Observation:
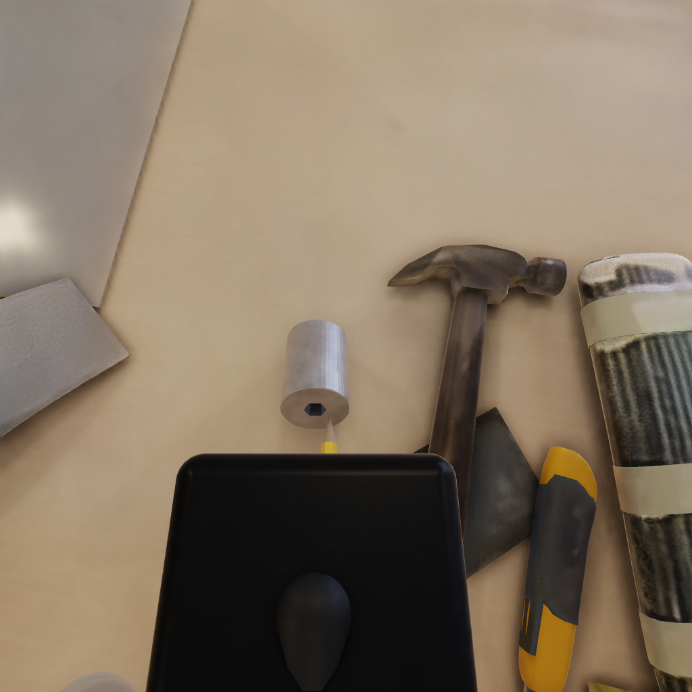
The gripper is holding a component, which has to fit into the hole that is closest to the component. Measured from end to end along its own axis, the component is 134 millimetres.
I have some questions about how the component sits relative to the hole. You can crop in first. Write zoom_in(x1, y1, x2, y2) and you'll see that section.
zoom_in(260, 380, 360, 480)
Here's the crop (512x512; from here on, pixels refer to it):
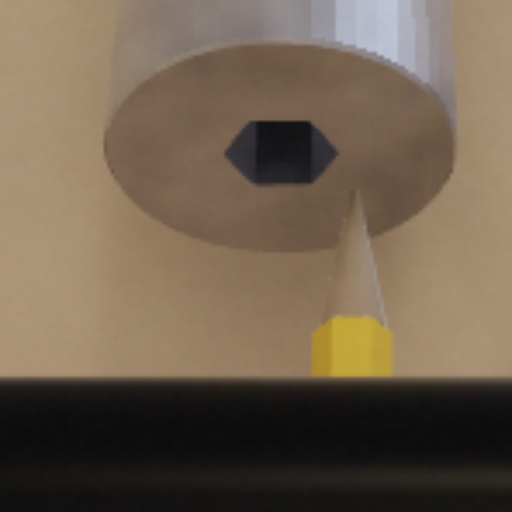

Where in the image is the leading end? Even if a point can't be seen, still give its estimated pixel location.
[354, 190]

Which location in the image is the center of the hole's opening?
[281, 153]

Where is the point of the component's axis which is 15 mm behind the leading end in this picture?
[352, 323]

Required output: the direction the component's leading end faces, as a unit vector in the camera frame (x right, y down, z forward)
[-0.01, -0.77, 0.64]

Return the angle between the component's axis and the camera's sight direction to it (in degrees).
59.2 degrees

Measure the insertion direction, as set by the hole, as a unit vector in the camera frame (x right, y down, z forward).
[-0.02, -0.71, 0.70]

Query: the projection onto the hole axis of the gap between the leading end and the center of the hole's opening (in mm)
8 mm

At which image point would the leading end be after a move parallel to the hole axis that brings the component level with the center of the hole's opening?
[354, 130]

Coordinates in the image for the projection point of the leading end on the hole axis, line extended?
[279, 213]

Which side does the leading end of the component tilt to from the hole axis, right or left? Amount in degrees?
right, 0.6 degrees

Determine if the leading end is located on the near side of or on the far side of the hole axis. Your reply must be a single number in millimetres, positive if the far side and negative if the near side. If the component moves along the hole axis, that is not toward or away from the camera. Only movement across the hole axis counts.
-4

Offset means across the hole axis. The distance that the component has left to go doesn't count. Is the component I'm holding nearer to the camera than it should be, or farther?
It's nearer than it should be.

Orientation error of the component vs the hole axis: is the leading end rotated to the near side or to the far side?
near side

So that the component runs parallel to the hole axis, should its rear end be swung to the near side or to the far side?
near side

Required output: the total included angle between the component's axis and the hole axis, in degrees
5.0 degrees
